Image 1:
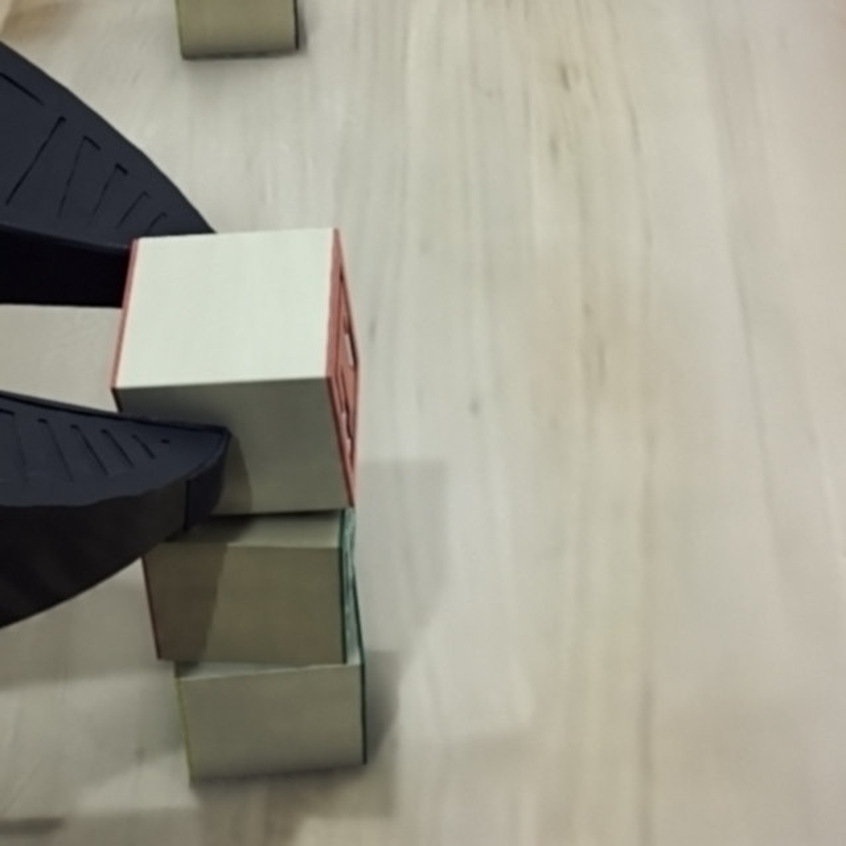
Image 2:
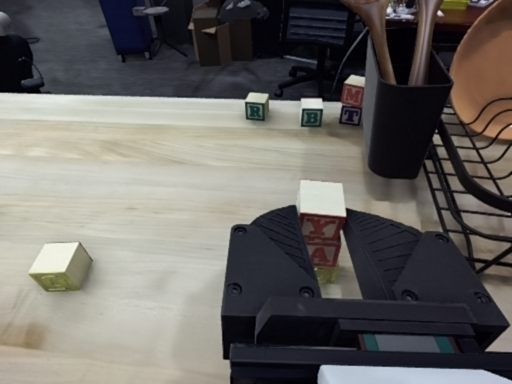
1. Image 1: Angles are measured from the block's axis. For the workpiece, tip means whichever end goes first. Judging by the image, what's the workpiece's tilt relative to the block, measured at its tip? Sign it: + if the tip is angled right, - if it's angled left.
6°
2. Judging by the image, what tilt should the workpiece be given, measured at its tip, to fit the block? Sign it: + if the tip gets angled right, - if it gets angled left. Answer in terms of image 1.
-6°
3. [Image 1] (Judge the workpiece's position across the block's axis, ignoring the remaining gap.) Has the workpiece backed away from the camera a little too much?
Yes
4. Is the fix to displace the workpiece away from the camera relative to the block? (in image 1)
No
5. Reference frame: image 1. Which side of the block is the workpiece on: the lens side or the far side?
the far side
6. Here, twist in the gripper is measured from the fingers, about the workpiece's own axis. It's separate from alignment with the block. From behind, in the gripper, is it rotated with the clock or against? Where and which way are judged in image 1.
with
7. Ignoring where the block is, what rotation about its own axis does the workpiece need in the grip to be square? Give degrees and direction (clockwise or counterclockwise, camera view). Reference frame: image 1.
4° counterclockwise
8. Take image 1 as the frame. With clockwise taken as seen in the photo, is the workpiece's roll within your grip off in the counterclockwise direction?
No
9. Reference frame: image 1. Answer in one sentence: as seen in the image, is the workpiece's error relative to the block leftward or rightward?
Its error is rightward.
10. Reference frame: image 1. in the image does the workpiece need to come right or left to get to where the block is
left
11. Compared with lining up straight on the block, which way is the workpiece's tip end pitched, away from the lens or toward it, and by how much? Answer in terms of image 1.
Away from the lens, 3°
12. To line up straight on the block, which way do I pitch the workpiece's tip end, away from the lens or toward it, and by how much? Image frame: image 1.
Toward the lens, 3°
